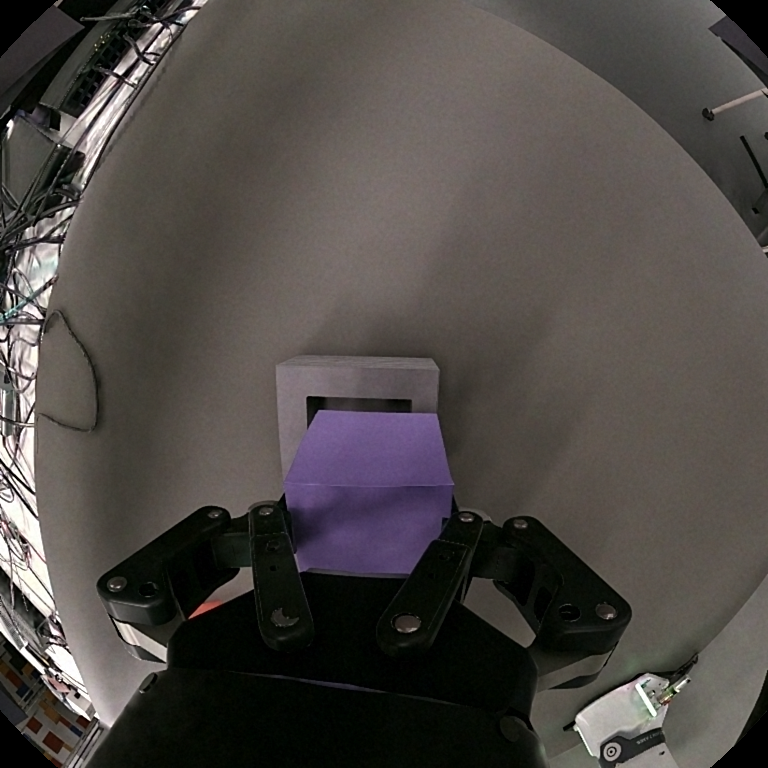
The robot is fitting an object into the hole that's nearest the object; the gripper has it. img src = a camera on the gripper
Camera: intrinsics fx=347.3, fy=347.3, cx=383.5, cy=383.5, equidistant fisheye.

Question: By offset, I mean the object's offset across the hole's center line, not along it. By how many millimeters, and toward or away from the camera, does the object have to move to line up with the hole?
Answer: 3.6 mm away from the camera.
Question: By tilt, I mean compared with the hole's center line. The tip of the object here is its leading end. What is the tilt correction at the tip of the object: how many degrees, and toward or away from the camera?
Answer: 7° away from the camera
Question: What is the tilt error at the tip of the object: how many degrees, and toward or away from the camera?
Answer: 7° toward the camera
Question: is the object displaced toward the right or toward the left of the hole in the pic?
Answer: toward the right
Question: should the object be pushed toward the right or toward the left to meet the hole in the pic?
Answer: toward the left
